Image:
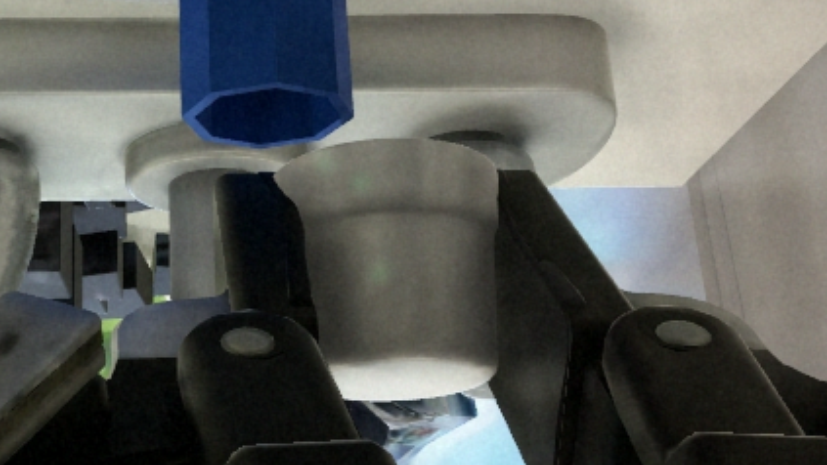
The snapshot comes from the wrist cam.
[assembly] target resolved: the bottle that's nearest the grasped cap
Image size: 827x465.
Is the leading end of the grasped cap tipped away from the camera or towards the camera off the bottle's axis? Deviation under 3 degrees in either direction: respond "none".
none
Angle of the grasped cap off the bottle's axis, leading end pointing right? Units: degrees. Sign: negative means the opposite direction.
0
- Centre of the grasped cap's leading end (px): [382, 179]
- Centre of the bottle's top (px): [267, 118]
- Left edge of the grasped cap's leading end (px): [269, 185]
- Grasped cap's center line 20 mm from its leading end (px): [395, 353]
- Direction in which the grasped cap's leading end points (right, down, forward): [-0.02, -0.91, 0.41]
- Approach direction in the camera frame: [-0.03, -0.92, 0.40]
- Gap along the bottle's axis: 9.2 mm
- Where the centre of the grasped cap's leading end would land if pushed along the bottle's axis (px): [376, 103]
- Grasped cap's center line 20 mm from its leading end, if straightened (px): [396, 354]
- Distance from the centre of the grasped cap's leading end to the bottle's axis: 12.8 mm
